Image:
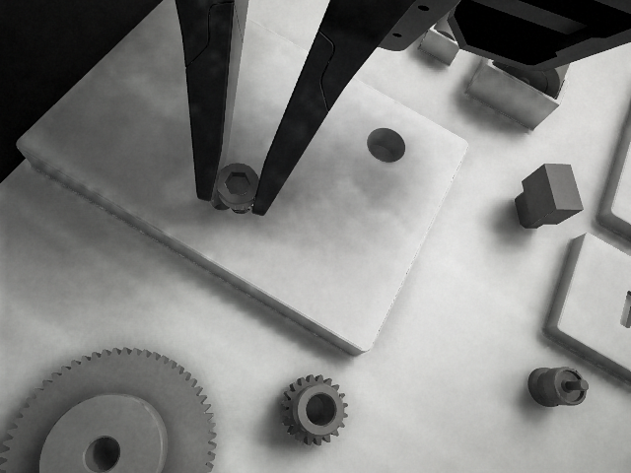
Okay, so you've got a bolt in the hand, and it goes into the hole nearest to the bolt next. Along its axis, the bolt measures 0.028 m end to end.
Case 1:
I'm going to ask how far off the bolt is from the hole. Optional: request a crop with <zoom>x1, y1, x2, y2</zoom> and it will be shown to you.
<zoom>180, 140, 300, 260</zoom>
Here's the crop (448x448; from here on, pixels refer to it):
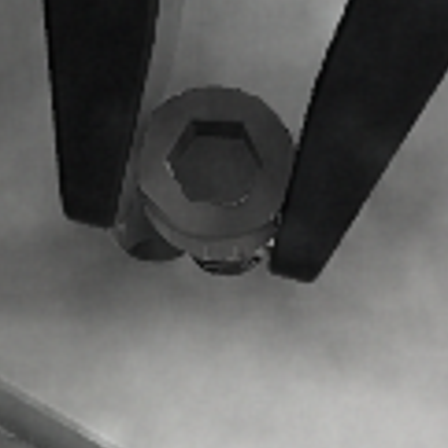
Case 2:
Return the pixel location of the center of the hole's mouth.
[156, 220]
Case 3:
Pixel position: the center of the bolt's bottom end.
[228, 235]
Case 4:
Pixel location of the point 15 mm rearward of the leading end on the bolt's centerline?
[221, 200]
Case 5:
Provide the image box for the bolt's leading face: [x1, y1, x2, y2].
[184, 194, 271, 277]
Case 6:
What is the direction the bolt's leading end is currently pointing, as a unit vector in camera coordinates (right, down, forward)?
[-0.13, 0.13, 0.98]
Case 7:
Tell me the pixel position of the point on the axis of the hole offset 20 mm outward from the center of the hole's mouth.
[148, 126]
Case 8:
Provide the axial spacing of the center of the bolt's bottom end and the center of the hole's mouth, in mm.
9
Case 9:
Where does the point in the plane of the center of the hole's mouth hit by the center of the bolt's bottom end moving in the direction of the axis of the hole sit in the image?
[227, 274]
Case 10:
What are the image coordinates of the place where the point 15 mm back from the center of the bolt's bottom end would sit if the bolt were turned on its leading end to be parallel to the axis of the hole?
[228, 164]
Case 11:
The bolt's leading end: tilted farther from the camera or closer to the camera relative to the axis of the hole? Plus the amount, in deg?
13 deg farther
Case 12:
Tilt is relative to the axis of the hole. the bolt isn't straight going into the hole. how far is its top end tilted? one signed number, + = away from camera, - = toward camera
-13°
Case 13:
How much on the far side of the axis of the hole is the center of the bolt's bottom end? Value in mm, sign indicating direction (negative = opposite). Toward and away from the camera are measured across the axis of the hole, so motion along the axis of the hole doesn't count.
-6
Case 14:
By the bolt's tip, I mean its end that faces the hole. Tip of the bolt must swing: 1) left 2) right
1
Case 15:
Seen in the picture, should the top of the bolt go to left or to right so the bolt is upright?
right
